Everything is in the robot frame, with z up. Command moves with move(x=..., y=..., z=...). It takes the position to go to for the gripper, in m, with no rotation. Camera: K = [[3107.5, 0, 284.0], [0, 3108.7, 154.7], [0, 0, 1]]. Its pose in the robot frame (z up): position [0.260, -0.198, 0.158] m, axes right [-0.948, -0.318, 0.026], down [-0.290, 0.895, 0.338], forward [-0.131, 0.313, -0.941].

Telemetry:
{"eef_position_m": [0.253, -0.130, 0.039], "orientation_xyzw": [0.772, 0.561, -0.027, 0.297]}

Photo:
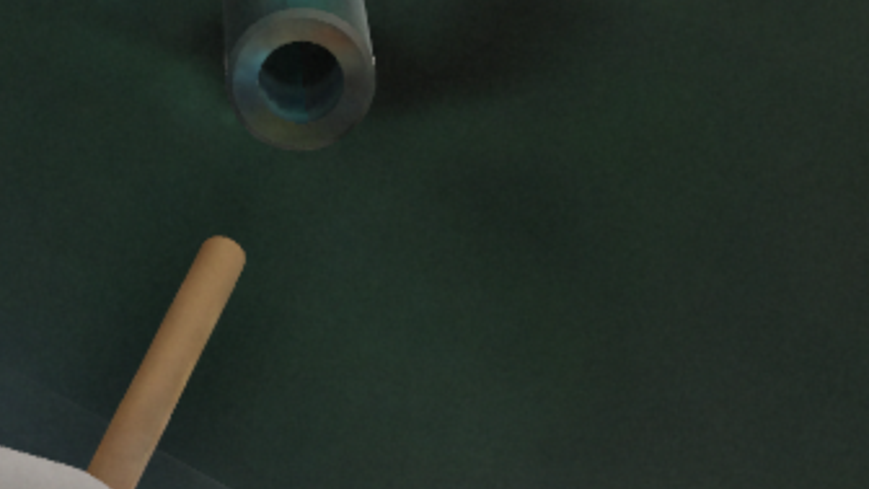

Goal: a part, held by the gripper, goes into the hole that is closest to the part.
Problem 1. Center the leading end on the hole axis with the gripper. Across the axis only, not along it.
move(x=0.252, y=-0.140, z=0.039)
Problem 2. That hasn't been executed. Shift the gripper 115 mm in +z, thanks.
move(x=0.253, y=-0.130, z=0.154)
